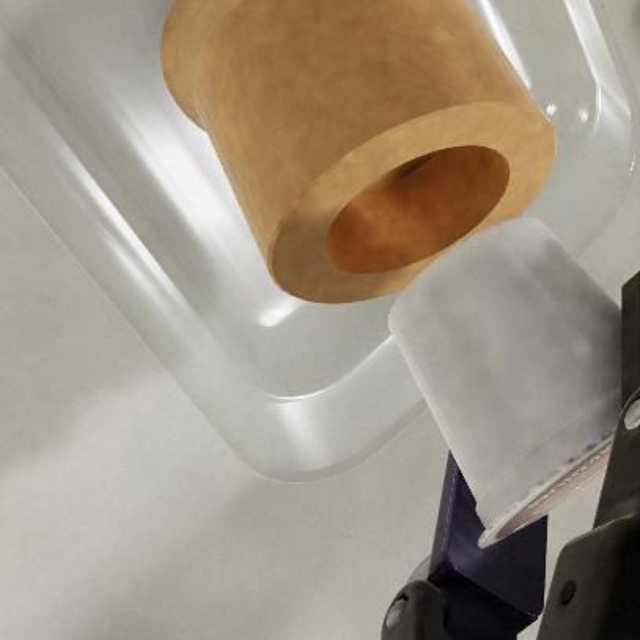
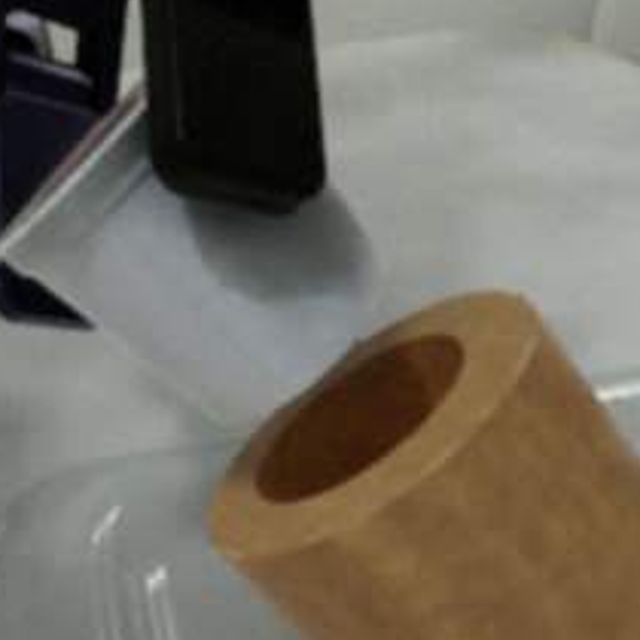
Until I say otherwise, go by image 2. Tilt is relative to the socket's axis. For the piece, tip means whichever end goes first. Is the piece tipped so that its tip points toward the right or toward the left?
Its tip points toward the right.
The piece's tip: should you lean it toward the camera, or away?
toward
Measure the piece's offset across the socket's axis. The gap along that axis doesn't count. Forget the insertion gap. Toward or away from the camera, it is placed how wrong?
Too much toward the camera
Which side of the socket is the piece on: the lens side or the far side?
the lens side
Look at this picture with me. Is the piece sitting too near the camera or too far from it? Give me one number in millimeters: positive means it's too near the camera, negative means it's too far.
+2.1 mm
